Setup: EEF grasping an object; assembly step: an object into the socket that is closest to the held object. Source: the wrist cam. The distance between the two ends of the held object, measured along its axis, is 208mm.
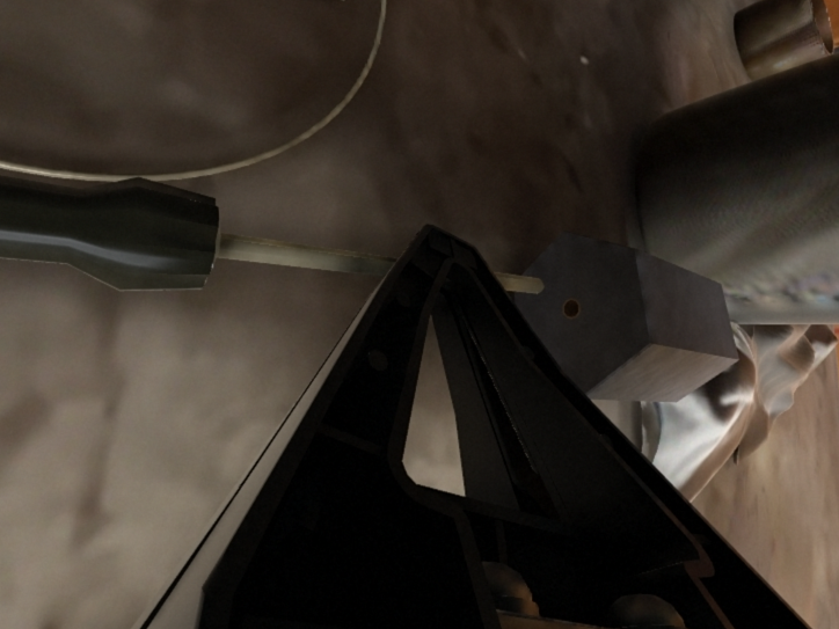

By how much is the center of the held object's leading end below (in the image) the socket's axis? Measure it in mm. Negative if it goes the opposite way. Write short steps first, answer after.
Leading end at (544, 286), socket at (571, 308)
Gap along the axis ≈ 12.6 mm
Pushed straight in, it lands at (573, 294)
Its miss has a component of 14.4 px toward the top of the picture
Scale that way ≈ 3.65 px/mm
Offset = 14.4 / 3.65 = 3.9 mm
Answer: -3.9

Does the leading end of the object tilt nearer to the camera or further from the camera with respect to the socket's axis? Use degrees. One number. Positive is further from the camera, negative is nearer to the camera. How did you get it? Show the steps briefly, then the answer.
If it were straight, the object would be seen about 40° from end-on
It's seen about 39° from end-on
Its tail end leans 40 - 39 = 1° nearer to the camera, so its leading end points further from the camera
Answer: 1

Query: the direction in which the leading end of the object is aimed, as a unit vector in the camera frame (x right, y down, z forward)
[0.80, 0.14, 0.58]

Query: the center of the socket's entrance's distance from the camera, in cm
12.8 cm

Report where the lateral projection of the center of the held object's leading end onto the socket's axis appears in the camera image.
(541, 301)
